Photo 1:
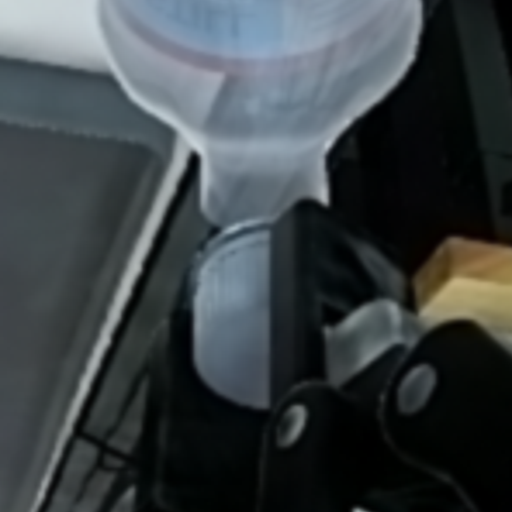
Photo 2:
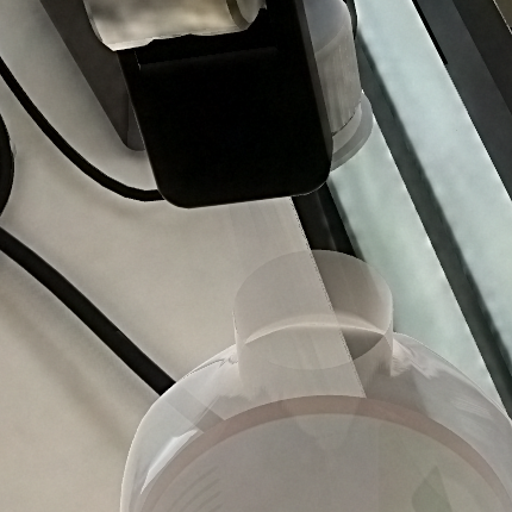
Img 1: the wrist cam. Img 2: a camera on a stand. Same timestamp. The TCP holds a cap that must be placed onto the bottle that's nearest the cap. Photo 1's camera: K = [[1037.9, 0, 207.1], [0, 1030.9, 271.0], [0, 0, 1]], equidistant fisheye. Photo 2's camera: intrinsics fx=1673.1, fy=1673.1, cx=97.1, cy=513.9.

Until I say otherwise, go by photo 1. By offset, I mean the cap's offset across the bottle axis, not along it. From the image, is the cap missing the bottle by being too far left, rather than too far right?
No

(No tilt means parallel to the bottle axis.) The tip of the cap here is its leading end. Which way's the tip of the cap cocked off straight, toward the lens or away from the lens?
Away

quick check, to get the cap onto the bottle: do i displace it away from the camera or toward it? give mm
away from the camera, 11.1 mm

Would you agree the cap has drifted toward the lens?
Yes

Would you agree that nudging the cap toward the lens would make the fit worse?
Yes
